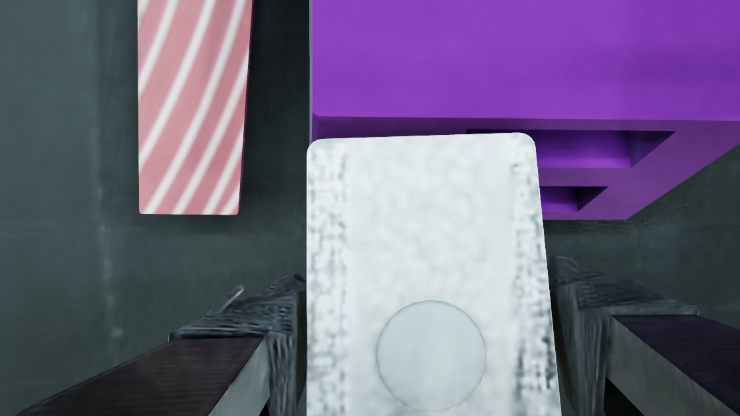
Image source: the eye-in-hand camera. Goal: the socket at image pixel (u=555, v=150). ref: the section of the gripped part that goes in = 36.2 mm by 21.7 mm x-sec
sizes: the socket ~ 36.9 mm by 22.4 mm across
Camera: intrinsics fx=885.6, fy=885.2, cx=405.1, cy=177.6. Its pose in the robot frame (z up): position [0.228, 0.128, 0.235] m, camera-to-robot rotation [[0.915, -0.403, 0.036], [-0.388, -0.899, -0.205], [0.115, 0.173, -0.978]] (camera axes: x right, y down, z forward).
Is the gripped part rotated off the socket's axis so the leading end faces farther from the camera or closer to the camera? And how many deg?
Farther, 5°
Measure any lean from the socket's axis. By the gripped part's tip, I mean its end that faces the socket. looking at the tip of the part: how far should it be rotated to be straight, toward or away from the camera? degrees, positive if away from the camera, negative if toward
-5°
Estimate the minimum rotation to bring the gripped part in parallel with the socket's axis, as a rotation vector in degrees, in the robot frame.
[5, -2, 0]
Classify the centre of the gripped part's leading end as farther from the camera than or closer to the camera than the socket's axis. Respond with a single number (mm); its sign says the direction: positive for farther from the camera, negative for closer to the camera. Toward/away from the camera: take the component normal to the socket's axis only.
-13.3
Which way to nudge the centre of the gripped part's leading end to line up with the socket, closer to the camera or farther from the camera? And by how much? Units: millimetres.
Farther, 13.3 mm
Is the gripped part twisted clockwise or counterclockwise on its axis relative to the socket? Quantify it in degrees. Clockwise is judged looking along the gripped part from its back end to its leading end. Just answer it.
Counterclockwise, 7°
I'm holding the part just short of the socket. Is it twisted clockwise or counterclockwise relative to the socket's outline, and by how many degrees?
Counterclockwise, 7 degrees.
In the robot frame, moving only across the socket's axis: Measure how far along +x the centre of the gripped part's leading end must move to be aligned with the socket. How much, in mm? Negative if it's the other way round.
22.6
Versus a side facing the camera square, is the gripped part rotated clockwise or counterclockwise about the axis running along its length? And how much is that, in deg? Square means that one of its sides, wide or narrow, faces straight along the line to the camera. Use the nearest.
Clockwise, 1°
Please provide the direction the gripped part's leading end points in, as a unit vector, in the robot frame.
[0.36, 0.77, -0.52]
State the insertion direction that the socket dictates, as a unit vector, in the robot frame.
[0.37, 0.82, -0.44]
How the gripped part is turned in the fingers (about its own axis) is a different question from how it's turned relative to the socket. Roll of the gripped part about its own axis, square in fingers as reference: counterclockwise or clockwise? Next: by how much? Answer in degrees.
Counterclockwise, 2°
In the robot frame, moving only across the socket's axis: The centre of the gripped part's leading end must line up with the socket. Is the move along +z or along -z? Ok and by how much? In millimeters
-z, 6.9 mm
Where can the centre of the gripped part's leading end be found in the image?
(420, 161)
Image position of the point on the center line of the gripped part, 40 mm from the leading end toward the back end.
(429, 401)
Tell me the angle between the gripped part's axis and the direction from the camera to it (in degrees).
68°
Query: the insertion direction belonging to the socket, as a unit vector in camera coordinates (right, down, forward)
[-0.03, -0.96, 0.28]
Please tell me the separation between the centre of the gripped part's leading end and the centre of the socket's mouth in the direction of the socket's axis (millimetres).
4.7 mm
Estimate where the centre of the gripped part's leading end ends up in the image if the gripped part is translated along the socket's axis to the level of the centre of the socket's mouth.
(419, 135)
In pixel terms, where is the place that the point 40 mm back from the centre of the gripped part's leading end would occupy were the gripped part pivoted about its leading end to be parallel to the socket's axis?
(428, 403)
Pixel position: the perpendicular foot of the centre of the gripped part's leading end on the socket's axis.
(557, 174)
